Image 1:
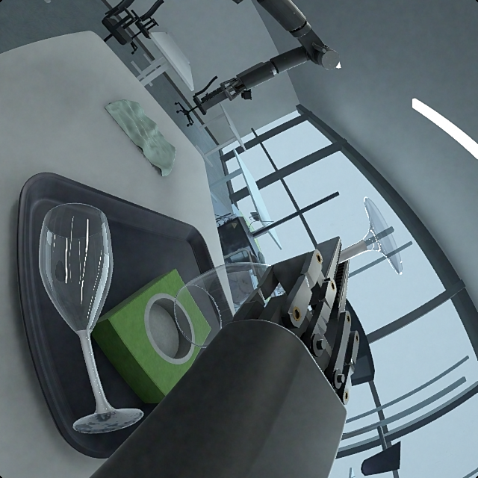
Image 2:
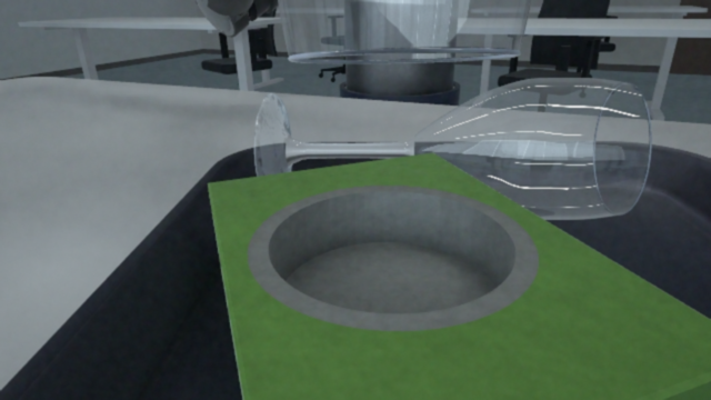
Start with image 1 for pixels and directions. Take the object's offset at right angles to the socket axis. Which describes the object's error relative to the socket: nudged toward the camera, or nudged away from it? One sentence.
It's nudged toward the camera.
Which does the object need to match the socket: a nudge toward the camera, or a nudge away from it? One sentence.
It needs a nudge away from the camera.
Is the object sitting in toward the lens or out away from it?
in
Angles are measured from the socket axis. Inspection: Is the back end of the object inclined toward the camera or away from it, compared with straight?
The back end is inclined 9° toward the camera.
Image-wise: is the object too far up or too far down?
Too far up
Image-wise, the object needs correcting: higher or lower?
Lower
